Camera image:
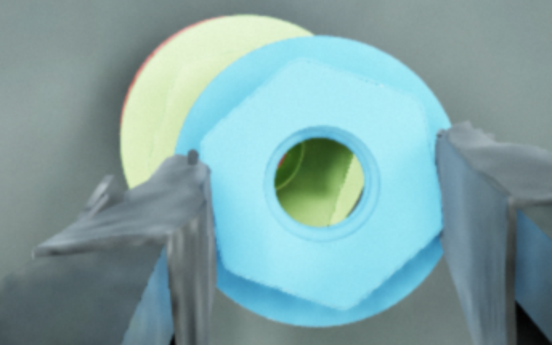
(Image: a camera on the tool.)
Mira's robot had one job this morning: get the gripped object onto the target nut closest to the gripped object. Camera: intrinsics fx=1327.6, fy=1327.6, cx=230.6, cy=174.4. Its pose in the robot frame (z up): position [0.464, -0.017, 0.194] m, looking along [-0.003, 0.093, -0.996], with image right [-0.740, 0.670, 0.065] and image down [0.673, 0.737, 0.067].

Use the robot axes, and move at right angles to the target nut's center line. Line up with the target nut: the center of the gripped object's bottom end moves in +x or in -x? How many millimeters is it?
+x, 2.3 mm
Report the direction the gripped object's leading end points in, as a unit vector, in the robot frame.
[-0.03, 0.09, -1.00]
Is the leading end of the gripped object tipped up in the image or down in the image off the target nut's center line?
down
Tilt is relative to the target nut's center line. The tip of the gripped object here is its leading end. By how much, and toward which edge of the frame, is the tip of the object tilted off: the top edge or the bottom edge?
2.8° toward the bottom edge
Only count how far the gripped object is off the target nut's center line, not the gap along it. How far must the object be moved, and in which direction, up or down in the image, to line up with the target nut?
3.6 mm up
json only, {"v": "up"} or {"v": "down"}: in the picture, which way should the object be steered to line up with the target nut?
{"v": "up"}
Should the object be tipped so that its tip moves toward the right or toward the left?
Its tip should move toward the left.
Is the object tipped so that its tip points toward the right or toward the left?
Its tip points toward the right.
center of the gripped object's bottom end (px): (316, 181)
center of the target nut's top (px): (254, 146)
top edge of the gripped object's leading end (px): (316, 36)
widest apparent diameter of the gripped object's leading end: 289 px
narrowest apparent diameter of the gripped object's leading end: 286 px
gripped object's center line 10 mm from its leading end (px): (320, 183)
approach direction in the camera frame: [-0.06, -0.07, 1.00]
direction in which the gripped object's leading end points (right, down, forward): [0.01, -0.02, 1.00]
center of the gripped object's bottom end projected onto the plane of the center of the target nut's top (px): (304, 174)
